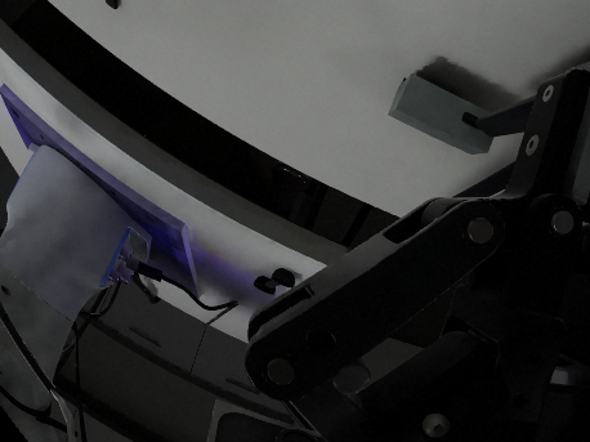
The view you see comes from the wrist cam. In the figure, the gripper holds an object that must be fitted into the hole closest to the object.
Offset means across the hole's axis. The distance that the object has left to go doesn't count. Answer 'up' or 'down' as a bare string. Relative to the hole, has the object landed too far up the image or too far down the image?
down
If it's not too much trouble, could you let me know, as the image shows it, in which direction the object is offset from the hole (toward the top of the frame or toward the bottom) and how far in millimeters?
Toward the bottom of the frame, 3.9 mm
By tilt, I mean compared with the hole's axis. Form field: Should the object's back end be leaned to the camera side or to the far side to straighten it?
The back end should be leaned 4.9° to the camera side.
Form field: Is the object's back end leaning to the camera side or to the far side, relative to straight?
The back end leans 4.9° to the far side.
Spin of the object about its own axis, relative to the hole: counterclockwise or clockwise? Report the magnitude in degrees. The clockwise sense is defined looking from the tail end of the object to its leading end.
clockwise, 15.5°
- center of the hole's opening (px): (474, 121)
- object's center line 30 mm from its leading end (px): (515, 120)
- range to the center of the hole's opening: 22.4 cm
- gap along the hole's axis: 9.2 mm
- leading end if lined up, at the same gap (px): (481, 119)
